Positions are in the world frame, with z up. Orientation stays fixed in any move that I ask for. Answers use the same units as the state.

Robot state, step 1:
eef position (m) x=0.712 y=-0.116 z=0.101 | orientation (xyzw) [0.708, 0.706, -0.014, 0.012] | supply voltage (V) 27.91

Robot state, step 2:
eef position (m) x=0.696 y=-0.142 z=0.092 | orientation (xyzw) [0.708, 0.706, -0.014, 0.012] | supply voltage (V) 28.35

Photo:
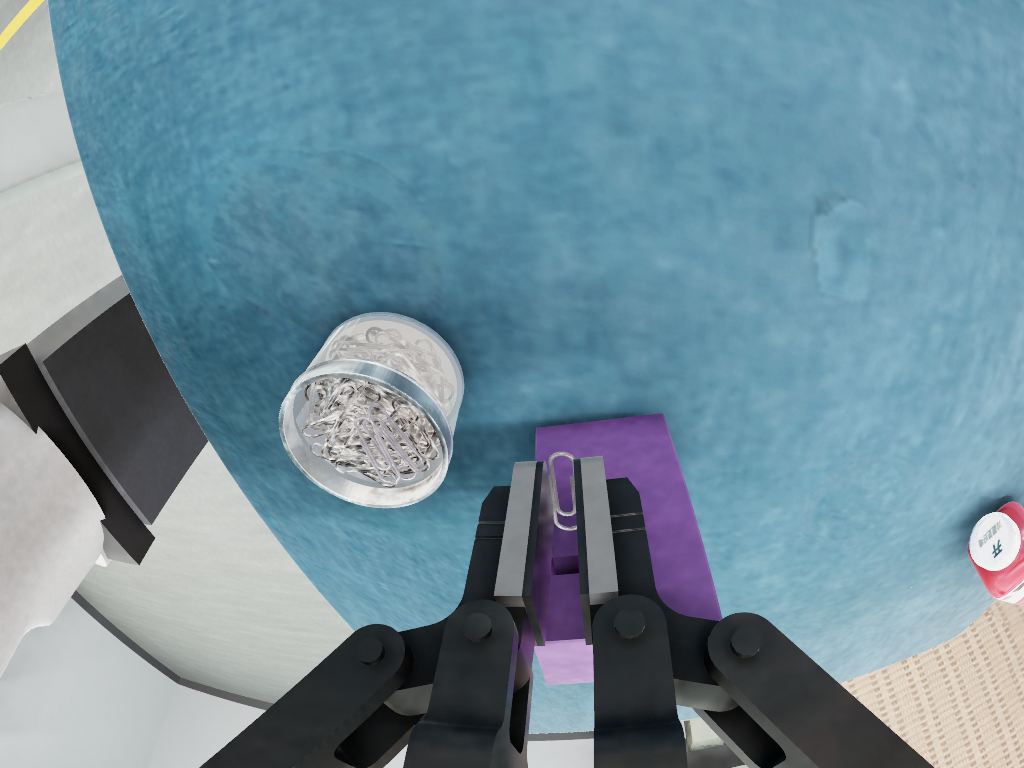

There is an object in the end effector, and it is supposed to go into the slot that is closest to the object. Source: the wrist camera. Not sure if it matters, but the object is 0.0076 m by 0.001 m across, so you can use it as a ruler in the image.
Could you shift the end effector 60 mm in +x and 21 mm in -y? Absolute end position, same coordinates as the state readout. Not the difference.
x=0.756 y=-0.163 z=0.092
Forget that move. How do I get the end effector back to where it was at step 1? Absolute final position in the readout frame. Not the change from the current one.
x=0.712 y=-0.116 z=0.101
